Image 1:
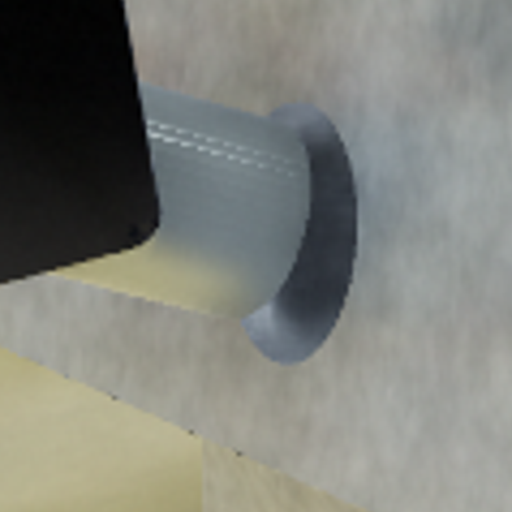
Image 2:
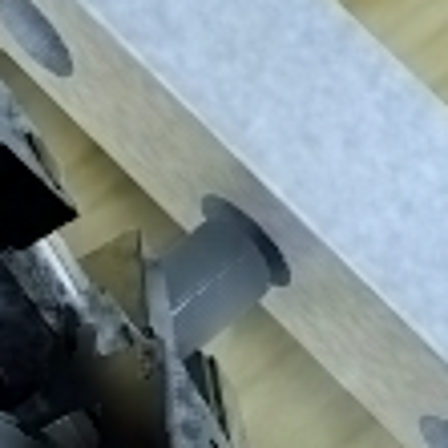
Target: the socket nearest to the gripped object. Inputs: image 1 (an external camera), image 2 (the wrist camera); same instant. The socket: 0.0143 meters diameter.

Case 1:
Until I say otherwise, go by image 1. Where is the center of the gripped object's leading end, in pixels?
(264, 223)

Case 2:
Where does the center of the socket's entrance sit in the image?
(291, 232)

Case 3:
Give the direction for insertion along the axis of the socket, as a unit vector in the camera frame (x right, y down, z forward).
[0.86, 0.04, 0.50]

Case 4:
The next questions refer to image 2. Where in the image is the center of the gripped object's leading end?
(237, 255)

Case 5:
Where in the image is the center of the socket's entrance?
(245, 241)

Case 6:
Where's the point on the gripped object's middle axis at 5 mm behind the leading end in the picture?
(207, 280)

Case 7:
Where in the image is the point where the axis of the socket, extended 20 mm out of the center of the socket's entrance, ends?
(124, 358)

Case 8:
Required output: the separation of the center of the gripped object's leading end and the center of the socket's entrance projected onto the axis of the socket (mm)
2.1

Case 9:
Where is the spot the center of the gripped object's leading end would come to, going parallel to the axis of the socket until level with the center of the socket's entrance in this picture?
(249, 243)

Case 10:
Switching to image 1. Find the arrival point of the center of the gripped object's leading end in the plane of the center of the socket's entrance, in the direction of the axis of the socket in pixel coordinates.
(298, 224)

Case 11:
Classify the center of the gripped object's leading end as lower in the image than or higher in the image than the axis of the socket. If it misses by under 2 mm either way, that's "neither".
neither

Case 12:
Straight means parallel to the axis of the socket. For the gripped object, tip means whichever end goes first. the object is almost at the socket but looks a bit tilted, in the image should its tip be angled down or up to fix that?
its tip should be angled up.

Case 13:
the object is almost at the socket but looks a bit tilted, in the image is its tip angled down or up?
its tip is angled down.

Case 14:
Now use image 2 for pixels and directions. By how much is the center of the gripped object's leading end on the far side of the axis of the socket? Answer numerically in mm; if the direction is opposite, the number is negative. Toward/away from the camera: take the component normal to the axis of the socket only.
-0.6
